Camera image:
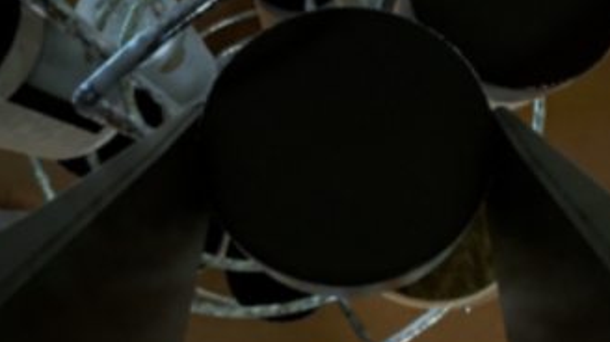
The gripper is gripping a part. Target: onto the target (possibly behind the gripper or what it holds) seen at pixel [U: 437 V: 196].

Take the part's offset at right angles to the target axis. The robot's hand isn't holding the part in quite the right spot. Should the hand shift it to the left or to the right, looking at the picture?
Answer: It should shift it to the right.
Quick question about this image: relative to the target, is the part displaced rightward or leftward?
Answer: It's displaced leftward.
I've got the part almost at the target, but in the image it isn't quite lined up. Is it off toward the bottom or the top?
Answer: top
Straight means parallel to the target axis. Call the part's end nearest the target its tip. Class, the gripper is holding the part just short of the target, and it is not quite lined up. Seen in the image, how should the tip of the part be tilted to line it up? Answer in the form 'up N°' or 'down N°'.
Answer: up 13°
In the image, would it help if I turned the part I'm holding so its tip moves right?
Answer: No
